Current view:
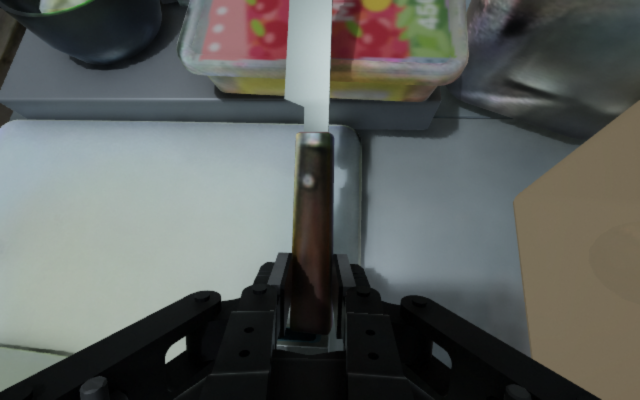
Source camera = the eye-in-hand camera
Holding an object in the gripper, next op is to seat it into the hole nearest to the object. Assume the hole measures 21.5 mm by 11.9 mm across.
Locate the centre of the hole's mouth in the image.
(295, 334)
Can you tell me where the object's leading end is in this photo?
(311, 330)
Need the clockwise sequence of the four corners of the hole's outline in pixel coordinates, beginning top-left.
(276, 327), (317, 329), (315, 341), (271, 338)
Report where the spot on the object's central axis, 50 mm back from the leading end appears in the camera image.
(313, 231)
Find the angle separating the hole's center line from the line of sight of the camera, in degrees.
63°
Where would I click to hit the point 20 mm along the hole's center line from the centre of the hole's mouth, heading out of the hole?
(295, 295)
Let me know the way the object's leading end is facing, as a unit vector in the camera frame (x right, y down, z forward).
[-0.02, 1.00, 0.09]
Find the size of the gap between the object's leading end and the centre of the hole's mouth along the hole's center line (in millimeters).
2 mm
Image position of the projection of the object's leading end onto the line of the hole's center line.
(295, 330)
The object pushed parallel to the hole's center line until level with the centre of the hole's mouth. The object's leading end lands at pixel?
(311, 334)
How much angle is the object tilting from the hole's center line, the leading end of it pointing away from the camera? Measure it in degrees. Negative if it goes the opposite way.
1
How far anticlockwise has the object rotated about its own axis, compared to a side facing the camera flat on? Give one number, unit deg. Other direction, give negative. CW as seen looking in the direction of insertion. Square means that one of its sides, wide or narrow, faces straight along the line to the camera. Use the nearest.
-13
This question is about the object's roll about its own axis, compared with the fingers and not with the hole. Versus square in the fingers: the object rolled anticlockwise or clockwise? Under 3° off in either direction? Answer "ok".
clockwise
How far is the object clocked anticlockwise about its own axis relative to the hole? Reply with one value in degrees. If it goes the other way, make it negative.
-8
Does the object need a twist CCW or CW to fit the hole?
It needs an 8° twist CCW.
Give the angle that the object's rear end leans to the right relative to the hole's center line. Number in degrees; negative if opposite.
0
